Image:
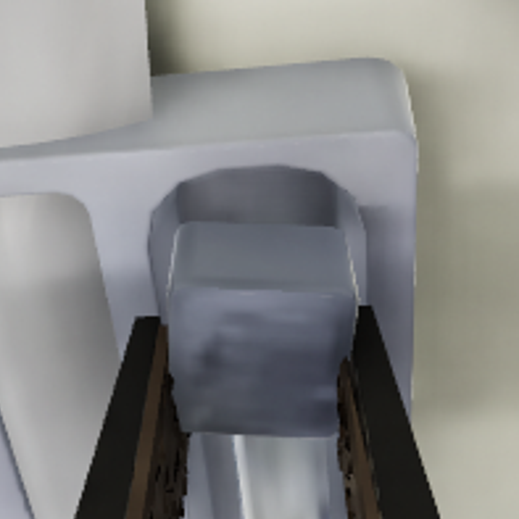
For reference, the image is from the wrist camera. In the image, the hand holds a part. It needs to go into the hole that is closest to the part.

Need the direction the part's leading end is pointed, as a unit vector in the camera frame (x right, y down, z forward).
[0.06, -0.51, 0.86]
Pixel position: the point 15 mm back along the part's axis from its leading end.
(258, 359)
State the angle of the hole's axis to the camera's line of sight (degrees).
36°
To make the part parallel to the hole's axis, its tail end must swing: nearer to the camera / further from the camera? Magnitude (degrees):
nearer, 4°
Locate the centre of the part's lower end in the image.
(256, 294)
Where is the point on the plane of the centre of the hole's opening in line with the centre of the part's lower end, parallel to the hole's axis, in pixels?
(256, 278)
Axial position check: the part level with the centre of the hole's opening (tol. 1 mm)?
no
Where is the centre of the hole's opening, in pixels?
(259, 277)
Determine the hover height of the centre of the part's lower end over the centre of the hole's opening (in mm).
4.5 mm
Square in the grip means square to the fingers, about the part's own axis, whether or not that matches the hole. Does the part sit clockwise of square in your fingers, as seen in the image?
Yes
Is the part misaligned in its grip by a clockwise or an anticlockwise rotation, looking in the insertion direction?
Clockwise
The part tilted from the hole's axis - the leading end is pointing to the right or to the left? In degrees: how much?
0°
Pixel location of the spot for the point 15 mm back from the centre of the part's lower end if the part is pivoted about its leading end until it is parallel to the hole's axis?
(257, 354)
